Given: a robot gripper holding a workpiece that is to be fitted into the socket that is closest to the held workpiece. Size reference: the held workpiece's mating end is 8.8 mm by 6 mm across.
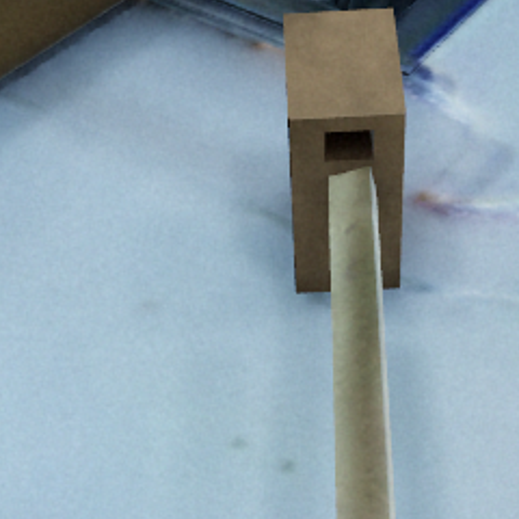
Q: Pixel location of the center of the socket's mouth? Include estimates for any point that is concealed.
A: (349, 145)

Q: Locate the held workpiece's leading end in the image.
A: (352, 183)

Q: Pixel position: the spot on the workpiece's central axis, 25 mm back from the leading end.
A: (355, 261)

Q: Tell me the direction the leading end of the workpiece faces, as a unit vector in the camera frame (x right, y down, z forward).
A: [0.02, -0.72, 0.69]

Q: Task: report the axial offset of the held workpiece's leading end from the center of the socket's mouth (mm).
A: 9

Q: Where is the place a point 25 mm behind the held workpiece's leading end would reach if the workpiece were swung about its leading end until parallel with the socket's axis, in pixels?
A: (360, 270)

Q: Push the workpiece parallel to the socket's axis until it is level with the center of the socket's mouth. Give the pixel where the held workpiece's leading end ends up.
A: (349, 154)

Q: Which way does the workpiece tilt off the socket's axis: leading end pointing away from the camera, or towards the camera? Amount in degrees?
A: 5 degrees away

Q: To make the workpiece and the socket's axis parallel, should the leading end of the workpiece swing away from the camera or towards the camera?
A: towards

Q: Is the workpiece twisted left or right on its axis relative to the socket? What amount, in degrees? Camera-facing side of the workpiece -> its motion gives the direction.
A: 15 degrees left

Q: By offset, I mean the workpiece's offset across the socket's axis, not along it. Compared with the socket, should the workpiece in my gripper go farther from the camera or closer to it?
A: It should go closer to the camera.

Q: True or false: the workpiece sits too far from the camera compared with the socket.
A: True

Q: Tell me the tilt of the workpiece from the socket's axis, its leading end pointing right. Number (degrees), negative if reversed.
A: 1

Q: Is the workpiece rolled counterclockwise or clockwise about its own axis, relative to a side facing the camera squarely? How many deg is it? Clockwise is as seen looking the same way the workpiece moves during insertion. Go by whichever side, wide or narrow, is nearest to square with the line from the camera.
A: 13 degrees counterclockwise
